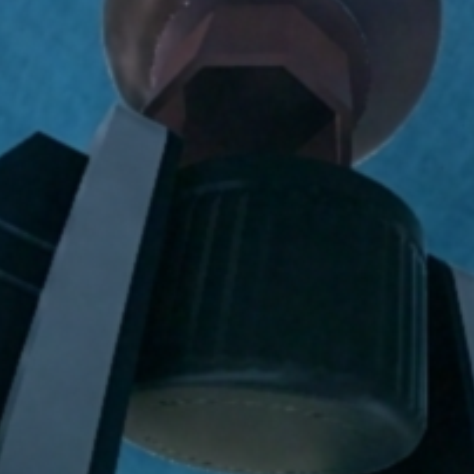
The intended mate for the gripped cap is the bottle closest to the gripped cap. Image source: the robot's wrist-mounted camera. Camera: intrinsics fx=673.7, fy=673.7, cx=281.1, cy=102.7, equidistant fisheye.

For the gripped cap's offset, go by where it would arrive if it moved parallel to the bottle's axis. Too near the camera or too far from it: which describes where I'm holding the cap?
Too far from it.

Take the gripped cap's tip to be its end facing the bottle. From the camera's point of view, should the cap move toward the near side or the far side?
Toward the near side.

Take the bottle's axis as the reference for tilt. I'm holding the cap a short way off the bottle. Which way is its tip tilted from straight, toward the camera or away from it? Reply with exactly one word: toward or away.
toward

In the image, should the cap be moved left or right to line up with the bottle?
Left

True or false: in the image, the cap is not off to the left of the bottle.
True

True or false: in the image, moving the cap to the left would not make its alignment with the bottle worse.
True
